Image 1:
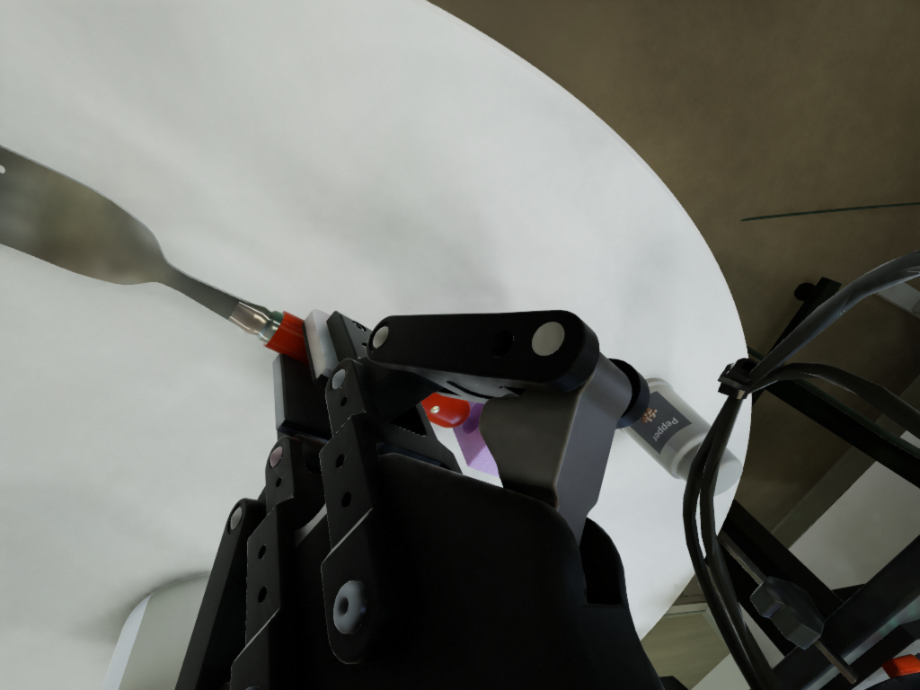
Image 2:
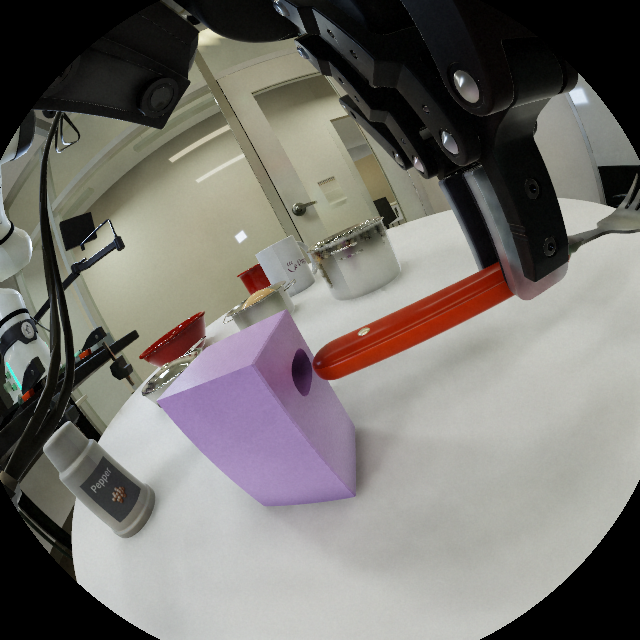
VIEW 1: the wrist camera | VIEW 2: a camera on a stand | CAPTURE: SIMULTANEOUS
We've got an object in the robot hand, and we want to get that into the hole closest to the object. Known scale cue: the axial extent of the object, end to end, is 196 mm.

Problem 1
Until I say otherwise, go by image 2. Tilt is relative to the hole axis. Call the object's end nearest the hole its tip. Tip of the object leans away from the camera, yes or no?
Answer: Yes
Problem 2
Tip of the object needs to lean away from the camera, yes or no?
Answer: No
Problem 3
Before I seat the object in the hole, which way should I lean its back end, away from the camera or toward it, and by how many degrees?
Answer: Away from the camera, by 4 degrees.
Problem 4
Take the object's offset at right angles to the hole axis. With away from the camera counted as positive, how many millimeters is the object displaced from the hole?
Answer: 5.1 mm
